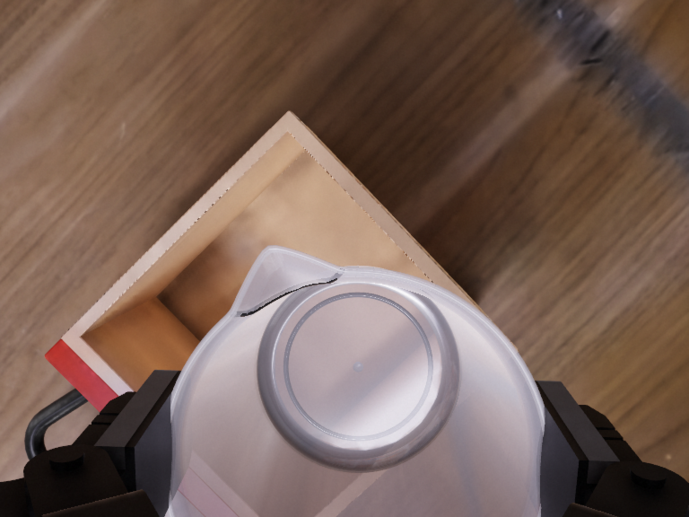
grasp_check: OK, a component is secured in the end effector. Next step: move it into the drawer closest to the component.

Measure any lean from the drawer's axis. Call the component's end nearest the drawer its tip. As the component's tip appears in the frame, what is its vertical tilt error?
Tip tilted down
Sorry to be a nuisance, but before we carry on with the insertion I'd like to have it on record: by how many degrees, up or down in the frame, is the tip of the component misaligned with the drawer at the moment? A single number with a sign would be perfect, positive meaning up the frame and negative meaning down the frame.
-4°
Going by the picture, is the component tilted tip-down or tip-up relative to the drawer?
tip-down
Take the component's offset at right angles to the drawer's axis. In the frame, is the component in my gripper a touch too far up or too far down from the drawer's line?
down
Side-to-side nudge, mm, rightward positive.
-24.8 mm
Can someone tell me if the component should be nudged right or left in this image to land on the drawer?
It should be nudged left.
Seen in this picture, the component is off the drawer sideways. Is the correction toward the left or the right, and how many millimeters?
Toward the left, 24.8 mm
